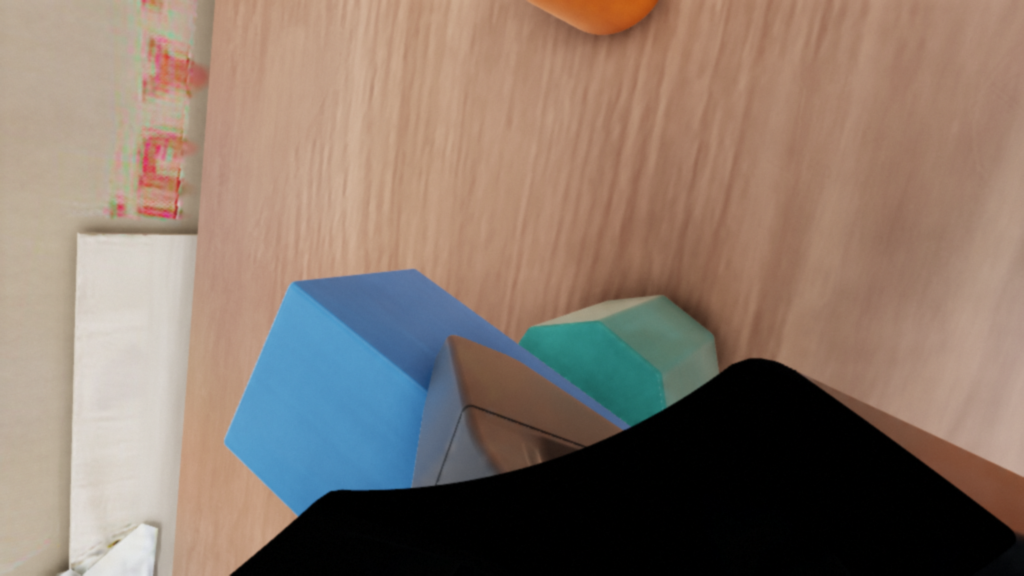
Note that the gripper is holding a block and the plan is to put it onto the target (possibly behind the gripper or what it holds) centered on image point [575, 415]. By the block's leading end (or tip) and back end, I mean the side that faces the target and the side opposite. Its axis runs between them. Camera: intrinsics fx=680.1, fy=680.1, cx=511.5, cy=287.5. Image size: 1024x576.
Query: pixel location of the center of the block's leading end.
(512, 437)

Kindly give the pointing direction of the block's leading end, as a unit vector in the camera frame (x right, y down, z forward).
[0.44, -0.09, 0.89]

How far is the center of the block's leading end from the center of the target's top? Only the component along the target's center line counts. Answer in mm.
21.1 mm

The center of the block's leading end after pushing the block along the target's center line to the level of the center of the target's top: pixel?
(567, 403)

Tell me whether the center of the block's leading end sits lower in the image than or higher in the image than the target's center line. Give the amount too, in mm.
higher, 2.0 mm

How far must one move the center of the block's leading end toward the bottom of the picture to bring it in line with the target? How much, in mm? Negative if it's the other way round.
2.0

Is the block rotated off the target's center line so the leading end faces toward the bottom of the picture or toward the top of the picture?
down

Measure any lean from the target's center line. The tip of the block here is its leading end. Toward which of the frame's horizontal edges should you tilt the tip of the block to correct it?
Toward the top edge

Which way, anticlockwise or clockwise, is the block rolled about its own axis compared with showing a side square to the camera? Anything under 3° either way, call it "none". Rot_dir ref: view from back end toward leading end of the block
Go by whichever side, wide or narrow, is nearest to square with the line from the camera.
anticlockwise

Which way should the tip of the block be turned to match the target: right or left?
Right

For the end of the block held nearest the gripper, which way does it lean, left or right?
right
